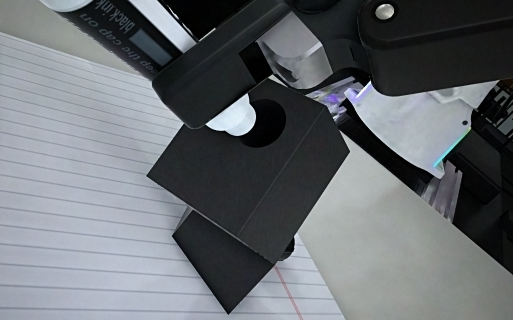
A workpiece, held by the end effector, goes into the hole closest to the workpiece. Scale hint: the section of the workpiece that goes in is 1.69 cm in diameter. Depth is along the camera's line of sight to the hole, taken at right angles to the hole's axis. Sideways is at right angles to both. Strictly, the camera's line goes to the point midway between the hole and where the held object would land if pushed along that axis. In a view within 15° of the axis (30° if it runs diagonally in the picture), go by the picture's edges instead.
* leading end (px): [239, 119]
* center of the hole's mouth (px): [260, 123]
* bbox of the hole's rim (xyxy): [235, 99, 286, 147]
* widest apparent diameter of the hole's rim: 54 px
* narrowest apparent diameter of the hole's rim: 45 px
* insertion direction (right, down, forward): [0.34, 0.38, 0.86]
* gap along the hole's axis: 10 mm
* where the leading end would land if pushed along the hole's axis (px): [249, 131]

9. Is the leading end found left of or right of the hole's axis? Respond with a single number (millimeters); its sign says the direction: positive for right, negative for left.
-5

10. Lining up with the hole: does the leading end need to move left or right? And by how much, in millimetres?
right, 5 mm

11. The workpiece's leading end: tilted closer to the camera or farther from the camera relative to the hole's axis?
farther

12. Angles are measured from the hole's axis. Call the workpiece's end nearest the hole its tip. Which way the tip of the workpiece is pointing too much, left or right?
It points too much to the right.
